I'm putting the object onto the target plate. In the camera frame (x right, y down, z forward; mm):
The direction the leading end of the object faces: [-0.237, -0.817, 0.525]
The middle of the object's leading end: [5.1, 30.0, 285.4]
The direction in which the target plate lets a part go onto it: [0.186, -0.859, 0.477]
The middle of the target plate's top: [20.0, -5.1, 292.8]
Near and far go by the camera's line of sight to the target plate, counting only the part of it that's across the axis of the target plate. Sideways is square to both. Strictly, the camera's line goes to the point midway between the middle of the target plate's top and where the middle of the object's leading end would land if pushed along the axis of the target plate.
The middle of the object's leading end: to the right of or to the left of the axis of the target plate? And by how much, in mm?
7.8 mm left
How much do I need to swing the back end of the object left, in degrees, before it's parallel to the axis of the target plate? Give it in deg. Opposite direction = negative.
24
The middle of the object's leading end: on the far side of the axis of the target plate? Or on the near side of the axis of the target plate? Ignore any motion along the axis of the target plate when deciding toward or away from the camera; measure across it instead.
Far side
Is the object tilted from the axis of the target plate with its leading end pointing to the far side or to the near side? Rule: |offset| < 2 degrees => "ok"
Far side
